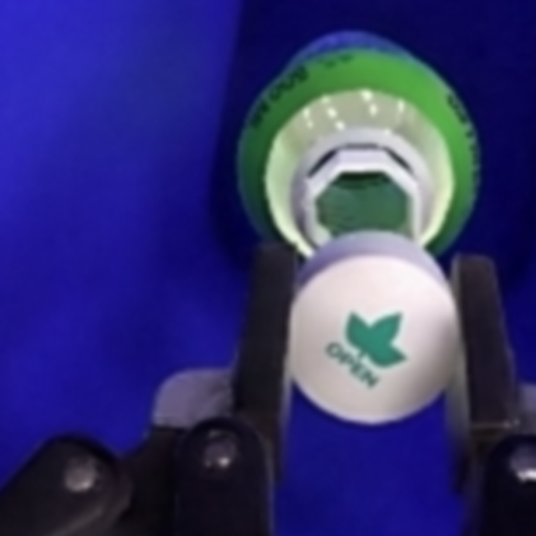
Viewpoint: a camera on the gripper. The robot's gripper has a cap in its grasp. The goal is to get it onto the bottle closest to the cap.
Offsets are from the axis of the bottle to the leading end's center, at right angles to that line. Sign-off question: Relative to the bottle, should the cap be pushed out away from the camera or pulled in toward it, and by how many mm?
In toward the camera, 13.5 mm

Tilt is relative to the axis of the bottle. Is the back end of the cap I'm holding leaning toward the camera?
Yes.
